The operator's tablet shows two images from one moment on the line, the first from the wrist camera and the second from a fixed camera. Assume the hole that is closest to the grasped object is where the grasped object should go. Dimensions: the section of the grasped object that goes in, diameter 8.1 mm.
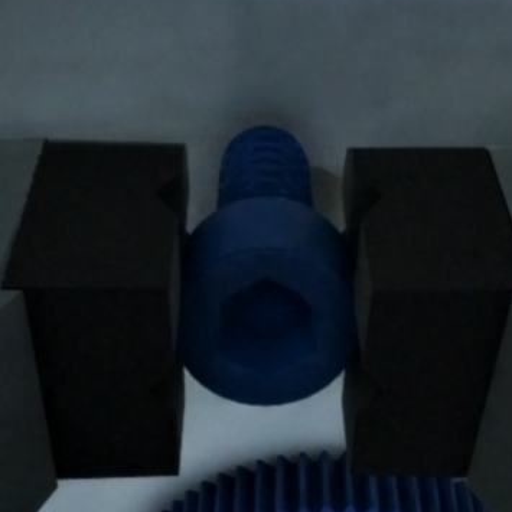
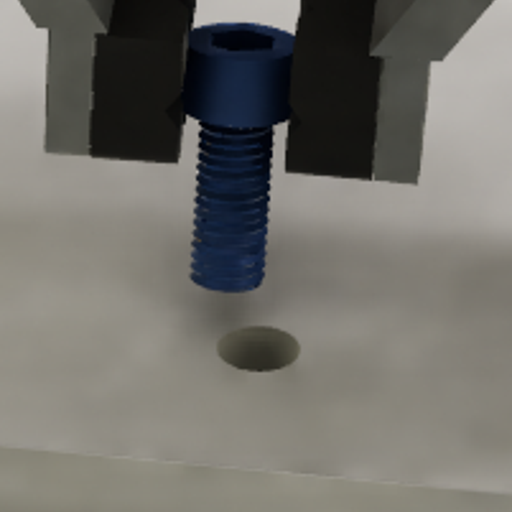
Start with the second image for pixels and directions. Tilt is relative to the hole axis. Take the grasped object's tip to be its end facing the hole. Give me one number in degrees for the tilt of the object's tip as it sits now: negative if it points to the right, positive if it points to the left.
+2°
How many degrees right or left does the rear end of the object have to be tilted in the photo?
2° left.
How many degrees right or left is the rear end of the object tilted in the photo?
2° right.
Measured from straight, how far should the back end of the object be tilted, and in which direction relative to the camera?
11°, toward the camera
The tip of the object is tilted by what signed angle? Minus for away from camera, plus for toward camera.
+11°
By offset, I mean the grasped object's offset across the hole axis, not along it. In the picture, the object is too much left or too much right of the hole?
Too much left
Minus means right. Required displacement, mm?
-3.6 mm
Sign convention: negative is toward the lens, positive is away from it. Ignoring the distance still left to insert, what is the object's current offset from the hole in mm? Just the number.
7.3
